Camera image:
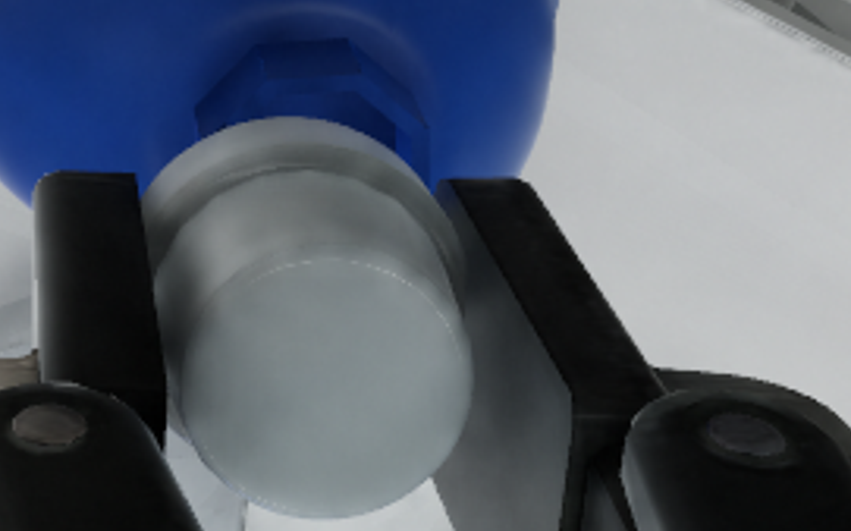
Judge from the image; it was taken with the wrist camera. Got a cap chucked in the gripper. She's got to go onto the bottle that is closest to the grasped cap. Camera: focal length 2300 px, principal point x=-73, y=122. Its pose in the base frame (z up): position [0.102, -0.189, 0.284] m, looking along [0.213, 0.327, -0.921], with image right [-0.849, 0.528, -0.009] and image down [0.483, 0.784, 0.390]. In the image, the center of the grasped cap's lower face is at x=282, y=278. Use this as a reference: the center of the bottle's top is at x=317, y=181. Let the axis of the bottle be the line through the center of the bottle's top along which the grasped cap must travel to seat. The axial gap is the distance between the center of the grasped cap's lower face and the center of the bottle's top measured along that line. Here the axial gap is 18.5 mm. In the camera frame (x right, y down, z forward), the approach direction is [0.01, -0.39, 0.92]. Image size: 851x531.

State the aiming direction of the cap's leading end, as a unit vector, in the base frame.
[0.07, 0.15, -0.99]
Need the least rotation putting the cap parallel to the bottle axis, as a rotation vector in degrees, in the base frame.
[-9, 4, 0]
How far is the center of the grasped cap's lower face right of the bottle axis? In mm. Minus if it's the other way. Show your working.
Leading end at x=282, y=278, bottle at x=317, y=181
Gap along the axis ≈ 18.5 mm
Pushed straight on, it lands at x=252, y=176
Its miss has a component of 59.7 px left
Scale that way ≈ 12.32 px/mm
Offset = 59.7 / 12.32 = 4.8 mm
So: -4.8
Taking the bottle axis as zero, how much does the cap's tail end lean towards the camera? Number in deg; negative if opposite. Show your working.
If it were straight, the cap would be seen about 28° from end-on
It's seen about 19° from end-on
Its tail end leans 28 - 19 = 9° towards the camera, so its leading end points away from the camera
So: +9
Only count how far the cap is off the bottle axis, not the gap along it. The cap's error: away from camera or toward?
Toward the camera.
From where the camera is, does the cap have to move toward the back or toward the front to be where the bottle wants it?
back
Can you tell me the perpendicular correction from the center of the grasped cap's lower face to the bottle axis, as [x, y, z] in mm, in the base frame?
[-4.3, 3.2, 0.0]
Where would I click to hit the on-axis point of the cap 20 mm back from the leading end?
x=317, y=368
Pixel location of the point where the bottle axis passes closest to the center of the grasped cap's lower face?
x=353, y=283
